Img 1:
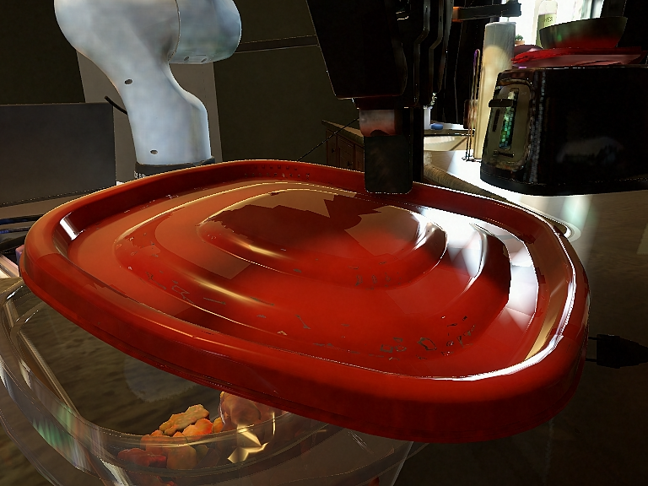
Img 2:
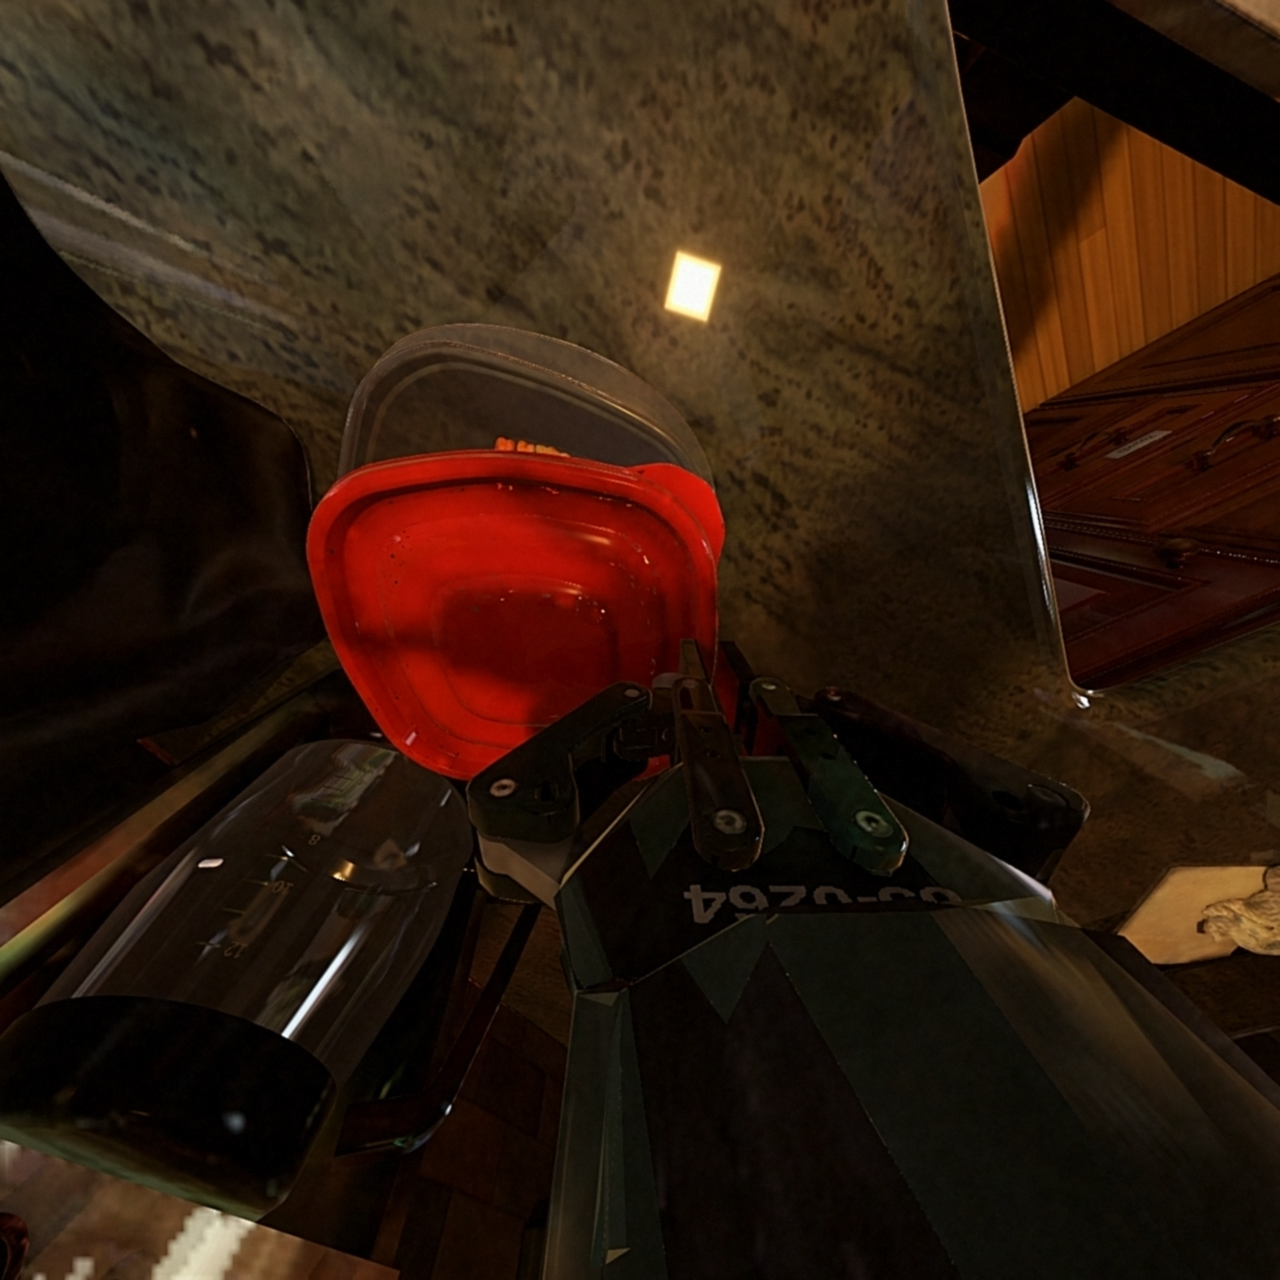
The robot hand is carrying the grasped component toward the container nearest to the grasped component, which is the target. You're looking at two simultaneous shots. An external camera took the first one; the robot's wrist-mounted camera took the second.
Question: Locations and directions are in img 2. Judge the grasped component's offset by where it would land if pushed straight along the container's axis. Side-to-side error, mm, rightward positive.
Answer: 8.8 mm
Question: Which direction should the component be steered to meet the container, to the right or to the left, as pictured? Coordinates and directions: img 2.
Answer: It should be steered to the left.
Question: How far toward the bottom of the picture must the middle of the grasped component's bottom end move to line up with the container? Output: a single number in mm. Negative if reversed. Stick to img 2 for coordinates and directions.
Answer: -29.9
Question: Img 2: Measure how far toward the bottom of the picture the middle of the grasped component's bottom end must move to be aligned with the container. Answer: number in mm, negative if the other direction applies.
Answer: -29.9
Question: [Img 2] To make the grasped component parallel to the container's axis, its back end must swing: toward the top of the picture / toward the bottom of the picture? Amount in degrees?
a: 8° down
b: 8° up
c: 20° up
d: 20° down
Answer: b
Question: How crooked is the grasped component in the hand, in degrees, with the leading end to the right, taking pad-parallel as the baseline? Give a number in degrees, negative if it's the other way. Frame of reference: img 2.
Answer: 0
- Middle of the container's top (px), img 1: [243, 275]
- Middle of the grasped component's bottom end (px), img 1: [324, 237]
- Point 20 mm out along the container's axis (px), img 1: [238, 224]
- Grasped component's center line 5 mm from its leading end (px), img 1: [326, 224]
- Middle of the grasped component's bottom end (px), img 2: [538, 647]
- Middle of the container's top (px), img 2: [518, 570]
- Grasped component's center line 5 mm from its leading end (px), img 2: [535, 654]
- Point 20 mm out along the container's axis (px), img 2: [505, 582]
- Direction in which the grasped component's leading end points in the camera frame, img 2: [0.01, -0.53, 0.85]
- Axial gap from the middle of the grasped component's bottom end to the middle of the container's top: 15.5 mm
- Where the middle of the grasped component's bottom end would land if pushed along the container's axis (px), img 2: [545, 633]
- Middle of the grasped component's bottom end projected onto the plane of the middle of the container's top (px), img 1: [325, 278]
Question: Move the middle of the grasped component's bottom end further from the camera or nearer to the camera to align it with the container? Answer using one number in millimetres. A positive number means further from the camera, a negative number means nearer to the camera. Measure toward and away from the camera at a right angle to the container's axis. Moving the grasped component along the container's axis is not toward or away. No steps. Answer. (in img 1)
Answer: 7.6
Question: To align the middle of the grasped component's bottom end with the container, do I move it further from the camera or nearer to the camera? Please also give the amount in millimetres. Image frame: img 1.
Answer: Further, 7.6 mm
